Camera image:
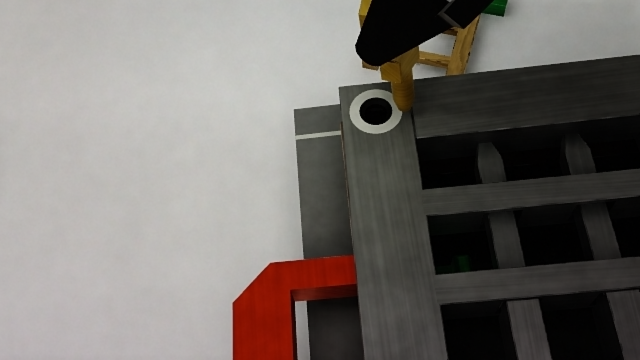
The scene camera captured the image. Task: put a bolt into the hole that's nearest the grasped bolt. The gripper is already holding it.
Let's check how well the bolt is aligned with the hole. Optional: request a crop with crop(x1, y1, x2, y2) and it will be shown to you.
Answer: crop(340, 10, 500, 170)
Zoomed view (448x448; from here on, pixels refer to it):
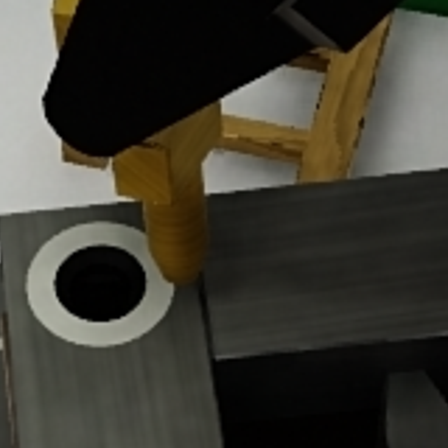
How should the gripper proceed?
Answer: Tilt the bolt's top 5.1° right and 16.5° toward the camera, pivoting on its bottom. Move the bolt 8.1 mm left and 1.3 mm away from the camera. Then push it straight in.
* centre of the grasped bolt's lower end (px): (181, 274)
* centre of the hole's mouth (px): (100, 283)
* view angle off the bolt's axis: 50.0°
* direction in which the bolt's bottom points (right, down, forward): [0.16, 0.69, 0.70]
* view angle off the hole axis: 33.3°
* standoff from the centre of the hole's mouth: 3.4 mm
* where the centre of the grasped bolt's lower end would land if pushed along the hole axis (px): (180, 292)
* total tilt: 17.2°
